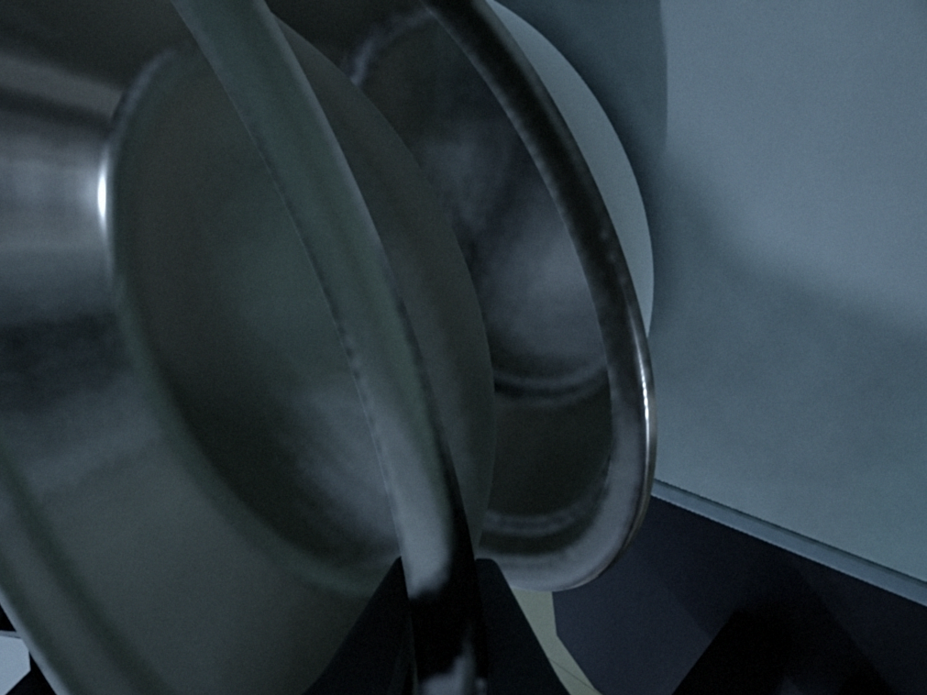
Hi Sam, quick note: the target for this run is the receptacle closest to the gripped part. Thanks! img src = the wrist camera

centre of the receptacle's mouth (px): [338, 296]
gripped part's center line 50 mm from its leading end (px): [106, 399]
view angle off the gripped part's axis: 56.9°
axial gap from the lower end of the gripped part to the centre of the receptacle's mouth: 35.3 mm
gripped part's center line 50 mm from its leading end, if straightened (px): [109, 429]
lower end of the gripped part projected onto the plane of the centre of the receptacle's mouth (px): [368, 287]
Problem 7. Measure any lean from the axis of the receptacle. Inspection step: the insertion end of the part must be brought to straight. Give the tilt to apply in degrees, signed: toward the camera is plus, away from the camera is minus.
15.6°
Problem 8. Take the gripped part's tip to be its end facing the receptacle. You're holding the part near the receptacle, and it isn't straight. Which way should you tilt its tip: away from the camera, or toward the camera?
toward
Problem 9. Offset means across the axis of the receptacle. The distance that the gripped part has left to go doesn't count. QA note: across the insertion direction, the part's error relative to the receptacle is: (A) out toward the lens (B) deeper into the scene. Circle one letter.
A
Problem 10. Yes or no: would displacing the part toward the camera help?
No
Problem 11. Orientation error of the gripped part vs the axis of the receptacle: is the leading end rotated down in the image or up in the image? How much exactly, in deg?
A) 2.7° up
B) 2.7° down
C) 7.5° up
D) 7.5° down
D
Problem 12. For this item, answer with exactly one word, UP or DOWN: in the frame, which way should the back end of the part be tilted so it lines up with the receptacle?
DOWN
